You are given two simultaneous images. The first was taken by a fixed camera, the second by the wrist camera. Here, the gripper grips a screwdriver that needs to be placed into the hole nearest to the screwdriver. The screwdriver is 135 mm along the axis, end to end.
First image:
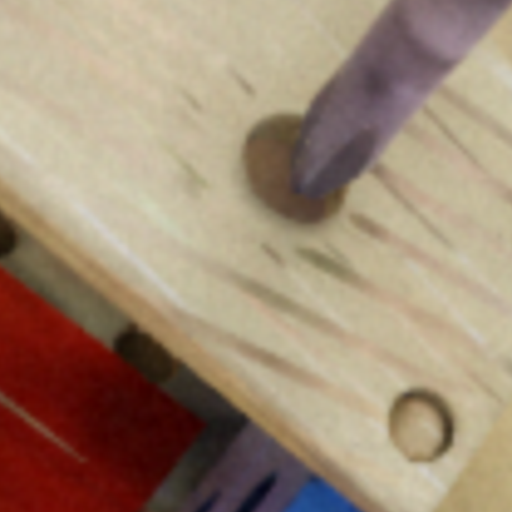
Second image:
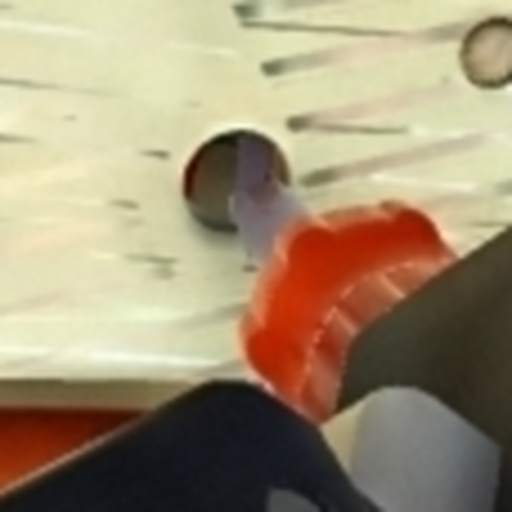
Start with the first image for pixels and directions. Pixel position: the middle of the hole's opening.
(298, 167)
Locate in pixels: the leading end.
(302, 183)
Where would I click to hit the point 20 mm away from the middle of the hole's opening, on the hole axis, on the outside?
(352, 104)
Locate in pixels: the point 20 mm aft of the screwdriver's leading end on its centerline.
(366, 105)
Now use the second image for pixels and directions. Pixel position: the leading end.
(248, 201)
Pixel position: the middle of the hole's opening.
(236, 181)
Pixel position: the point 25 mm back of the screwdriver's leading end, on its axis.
(290, 244)
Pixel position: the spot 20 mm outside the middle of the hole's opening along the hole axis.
(269, 234)
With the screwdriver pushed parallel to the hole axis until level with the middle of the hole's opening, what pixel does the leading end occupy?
(246, 197)
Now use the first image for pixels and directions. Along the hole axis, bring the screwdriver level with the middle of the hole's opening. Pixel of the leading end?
(298, 187)
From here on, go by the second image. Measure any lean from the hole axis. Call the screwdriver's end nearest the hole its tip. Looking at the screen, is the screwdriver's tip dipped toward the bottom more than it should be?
Yes
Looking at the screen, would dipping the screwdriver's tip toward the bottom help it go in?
No
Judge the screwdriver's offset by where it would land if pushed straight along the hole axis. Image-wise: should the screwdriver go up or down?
Up
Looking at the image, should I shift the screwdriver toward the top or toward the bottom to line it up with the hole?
Shift it toward the top of the image.
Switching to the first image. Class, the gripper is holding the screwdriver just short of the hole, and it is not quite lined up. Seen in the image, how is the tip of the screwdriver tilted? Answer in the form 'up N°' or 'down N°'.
down 7°
